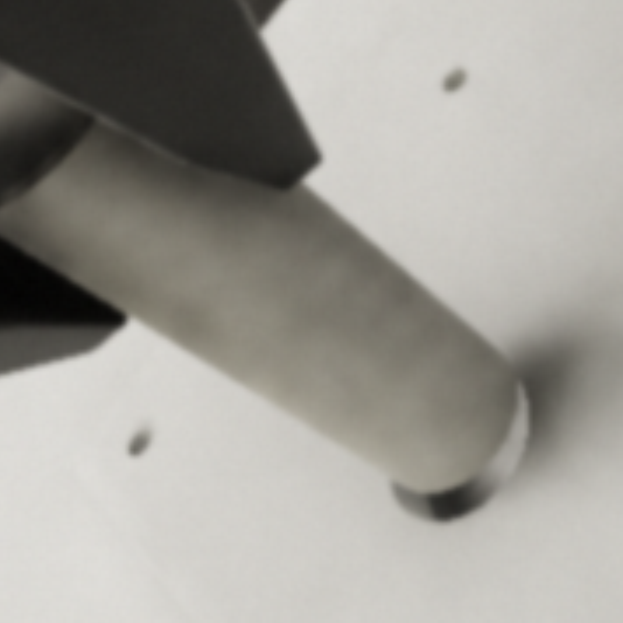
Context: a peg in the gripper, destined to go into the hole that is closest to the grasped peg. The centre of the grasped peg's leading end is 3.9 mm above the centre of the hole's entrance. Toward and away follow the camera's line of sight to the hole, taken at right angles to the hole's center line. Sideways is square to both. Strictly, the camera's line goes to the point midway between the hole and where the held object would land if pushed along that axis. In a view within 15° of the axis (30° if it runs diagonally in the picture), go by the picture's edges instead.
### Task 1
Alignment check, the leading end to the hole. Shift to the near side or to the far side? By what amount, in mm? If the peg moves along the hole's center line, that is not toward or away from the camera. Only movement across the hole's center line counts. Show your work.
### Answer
Leading end at (452, 417), hole at (456, 438)
Gap along the axis ≈ 3.9 mm
Pushed straight in, it lands at (474, 433)
Its miss has a component of 11.7 px to the near side
Scale that way ≈ 7.16 px/mm
Offset = 11.7 / 7.16 = 1.6 mm
Answer: Far side, 1.6 mm
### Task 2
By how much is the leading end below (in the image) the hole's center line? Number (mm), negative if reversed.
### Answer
-1.5
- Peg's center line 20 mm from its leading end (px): (319, 320)
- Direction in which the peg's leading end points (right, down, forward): [0.49, 0.50, 0.72]
